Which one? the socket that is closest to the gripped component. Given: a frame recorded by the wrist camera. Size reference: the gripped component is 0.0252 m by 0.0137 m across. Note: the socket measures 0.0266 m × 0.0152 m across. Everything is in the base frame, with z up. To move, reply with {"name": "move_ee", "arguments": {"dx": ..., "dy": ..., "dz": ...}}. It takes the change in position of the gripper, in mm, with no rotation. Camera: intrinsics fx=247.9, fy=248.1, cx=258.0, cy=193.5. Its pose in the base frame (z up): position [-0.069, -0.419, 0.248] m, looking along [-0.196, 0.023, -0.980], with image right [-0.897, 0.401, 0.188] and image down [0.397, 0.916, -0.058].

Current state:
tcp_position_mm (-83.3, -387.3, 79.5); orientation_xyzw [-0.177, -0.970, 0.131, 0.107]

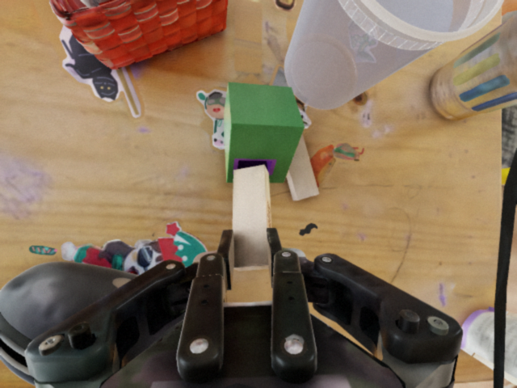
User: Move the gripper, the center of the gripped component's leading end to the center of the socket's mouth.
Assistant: {"name": "move_ee", "arguments": {"dx": -4.0, "dy": -2.3, "dz": -2.1}}
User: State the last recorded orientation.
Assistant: [-0.177, -0.970, 0.131, 0.107]
